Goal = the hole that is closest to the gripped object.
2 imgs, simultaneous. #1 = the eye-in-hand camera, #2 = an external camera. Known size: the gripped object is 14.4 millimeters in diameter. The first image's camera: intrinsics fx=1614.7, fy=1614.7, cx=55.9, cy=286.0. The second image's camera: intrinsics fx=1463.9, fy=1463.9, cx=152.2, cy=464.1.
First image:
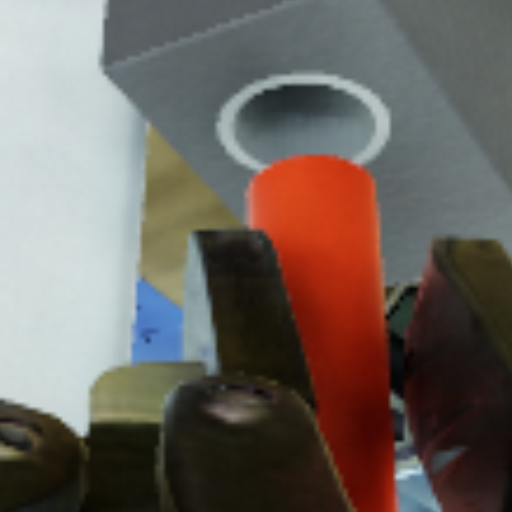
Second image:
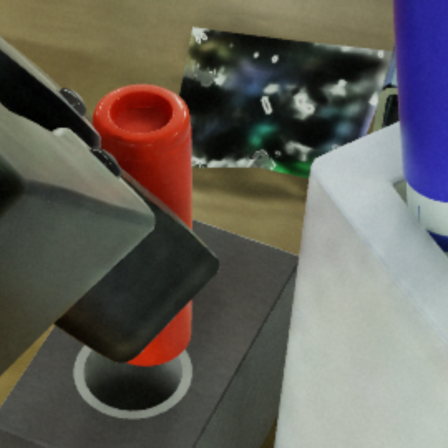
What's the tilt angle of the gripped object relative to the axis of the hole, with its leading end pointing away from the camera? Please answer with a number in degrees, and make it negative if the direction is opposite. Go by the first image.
-1
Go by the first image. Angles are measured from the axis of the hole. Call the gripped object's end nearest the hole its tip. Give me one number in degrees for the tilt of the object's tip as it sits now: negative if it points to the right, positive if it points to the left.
+3°
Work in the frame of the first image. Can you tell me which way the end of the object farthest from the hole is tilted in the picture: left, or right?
Right
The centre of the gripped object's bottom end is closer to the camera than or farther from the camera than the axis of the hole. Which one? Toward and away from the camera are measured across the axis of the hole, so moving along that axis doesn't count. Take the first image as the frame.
farther
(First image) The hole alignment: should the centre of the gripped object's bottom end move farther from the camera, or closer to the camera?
closer
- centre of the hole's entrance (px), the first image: (303, 128)
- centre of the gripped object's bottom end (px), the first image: (310, 190)
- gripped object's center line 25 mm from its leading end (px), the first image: (320, 385)
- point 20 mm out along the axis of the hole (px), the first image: (302, 275)
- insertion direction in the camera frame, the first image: [0.09, -0.85, 0.53]
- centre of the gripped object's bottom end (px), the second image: (146, 333)
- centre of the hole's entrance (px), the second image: (132, 371)
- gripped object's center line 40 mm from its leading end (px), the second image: (141, 139)
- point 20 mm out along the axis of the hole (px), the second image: (130, 290)
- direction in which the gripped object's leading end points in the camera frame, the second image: [0.01, 0.61, 0.79]
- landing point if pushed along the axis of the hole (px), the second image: (146, 357)
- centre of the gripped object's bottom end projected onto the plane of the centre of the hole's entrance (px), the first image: (310, 147)
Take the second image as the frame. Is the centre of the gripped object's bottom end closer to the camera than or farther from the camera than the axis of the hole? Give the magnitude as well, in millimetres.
farther, 3 mm
